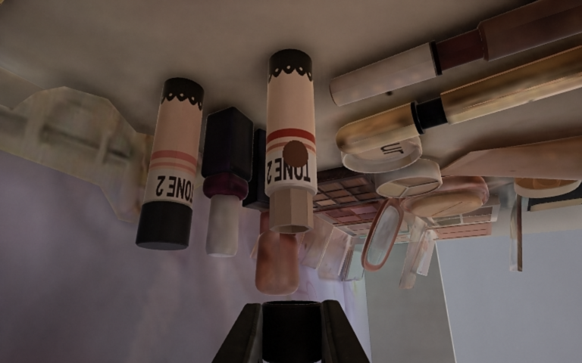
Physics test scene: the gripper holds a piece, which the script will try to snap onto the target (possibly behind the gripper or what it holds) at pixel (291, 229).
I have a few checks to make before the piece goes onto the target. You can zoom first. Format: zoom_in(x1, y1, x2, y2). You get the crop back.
zoom_in(170, 133, 400, 363)
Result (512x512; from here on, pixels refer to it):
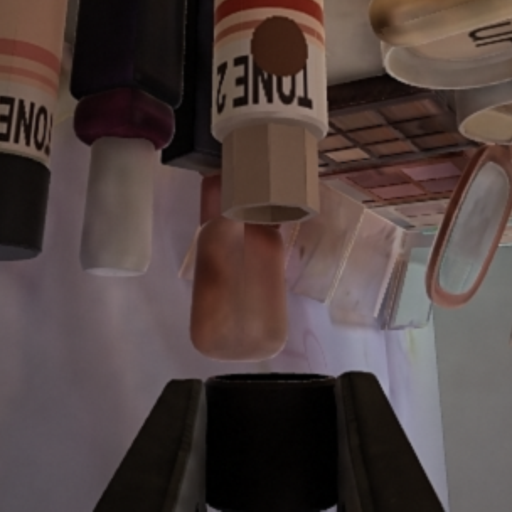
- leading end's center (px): (271, 377)
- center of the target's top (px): (270, 214)
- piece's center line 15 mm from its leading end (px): (272, 491)
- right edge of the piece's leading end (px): (339, 376)
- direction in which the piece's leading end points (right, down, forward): [-0.01, -0.96, 0.29]
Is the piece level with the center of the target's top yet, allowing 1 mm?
no
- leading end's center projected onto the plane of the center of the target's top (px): (270, 216)
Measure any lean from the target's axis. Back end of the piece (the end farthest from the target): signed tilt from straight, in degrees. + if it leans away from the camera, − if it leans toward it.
5°
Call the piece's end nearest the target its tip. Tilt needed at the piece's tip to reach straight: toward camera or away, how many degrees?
Away, 5°
